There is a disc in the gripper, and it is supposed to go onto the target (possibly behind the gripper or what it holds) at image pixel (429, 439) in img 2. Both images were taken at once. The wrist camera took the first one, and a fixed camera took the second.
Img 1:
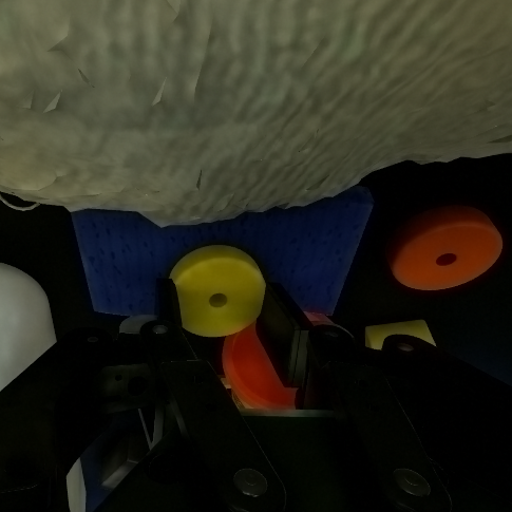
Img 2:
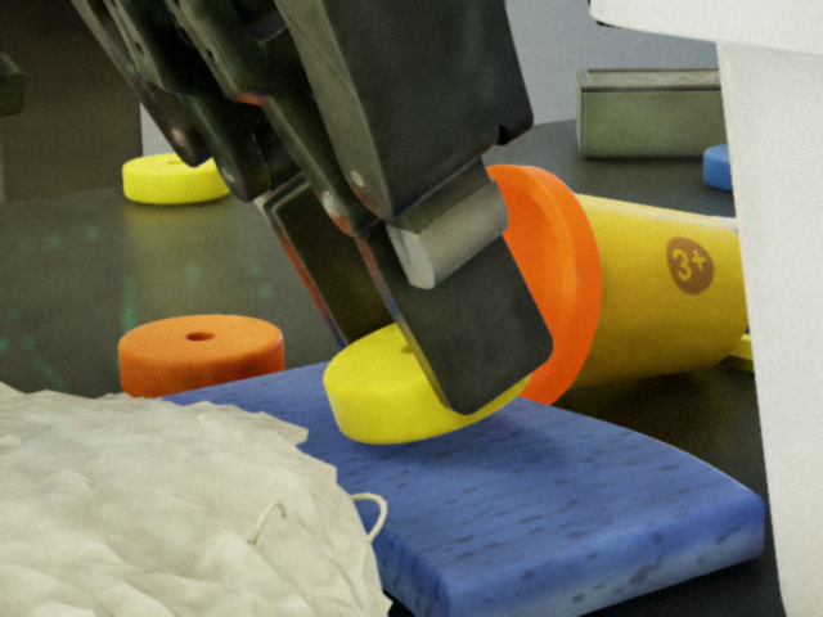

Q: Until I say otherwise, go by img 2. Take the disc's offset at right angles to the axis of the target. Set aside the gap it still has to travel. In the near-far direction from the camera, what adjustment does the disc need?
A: Move it nearer the camera.

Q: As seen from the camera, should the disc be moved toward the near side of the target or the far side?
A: near

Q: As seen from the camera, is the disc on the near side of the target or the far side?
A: far

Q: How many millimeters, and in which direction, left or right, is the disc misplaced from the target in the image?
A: 1 mm, right

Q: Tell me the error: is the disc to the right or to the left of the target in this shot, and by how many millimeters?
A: To the right, 1 millimeter

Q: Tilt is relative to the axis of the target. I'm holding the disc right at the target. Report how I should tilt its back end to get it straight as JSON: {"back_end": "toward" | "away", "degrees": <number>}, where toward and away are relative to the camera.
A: {"back_end": "away", "degrees": 2}

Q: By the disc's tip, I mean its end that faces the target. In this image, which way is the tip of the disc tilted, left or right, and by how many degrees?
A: Right, 16 degrees

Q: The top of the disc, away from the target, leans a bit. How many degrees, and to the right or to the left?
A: 16° to the left
